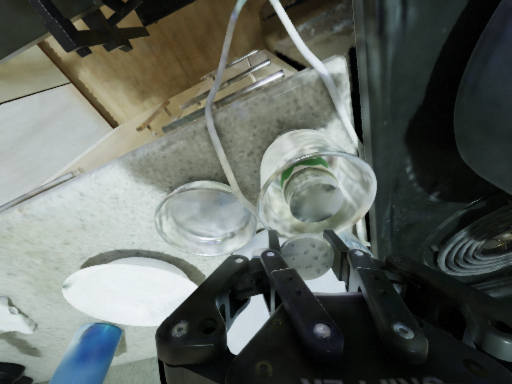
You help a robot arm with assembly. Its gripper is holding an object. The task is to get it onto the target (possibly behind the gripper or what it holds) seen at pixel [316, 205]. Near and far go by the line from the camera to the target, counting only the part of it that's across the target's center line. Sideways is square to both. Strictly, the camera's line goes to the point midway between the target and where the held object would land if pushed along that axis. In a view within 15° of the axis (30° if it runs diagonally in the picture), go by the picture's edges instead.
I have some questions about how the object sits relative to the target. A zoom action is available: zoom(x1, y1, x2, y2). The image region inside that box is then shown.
zoom(200, 140, 360, 300)
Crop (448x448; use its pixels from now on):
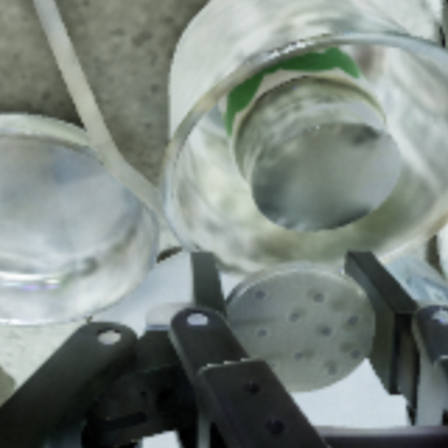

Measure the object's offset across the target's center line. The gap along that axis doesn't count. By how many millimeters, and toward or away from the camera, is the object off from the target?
15.6 mm away from the camera.

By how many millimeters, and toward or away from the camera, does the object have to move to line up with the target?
15.6 mm toward the camera.

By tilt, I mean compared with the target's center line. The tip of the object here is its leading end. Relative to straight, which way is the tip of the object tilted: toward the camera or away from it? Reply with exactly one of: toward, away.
away

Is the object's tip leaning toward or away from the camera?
It's leaning away from the camera.
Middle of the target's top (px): x=327, y=182
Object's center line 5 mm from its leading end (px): x=297, y=336
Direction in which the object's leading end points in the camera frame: [0.03, -0.39, 0.92]
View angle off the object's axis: 41.4°
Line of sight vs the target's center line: 46.1°
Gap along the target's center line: 2.84 cm
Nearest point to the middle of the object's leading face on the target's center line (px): x=363, y=263
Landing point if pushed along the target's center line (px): x=269, y=240
